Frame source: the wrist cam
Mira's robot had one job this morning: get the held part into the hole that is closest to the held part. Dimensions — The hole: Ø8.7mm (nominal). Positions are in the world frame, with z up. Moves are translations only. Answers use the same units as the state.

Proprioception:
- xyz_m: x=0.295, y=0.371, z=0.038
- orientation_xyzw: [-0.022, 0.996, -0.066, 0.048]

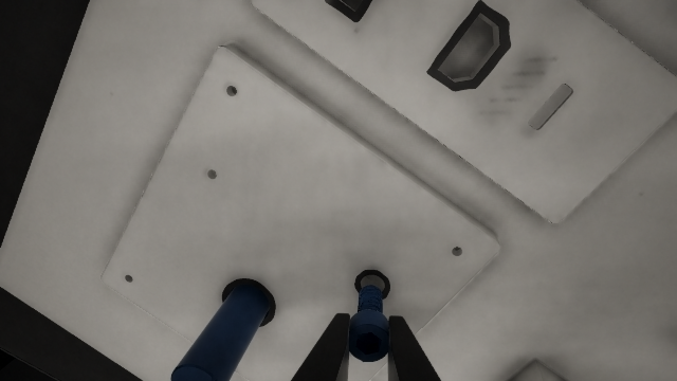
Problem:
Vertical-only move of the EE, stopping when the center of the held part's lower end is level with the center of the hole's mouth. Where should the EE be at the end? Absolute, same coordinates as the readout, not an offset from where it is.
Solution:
x=0.295, y=0.371, z=0.035
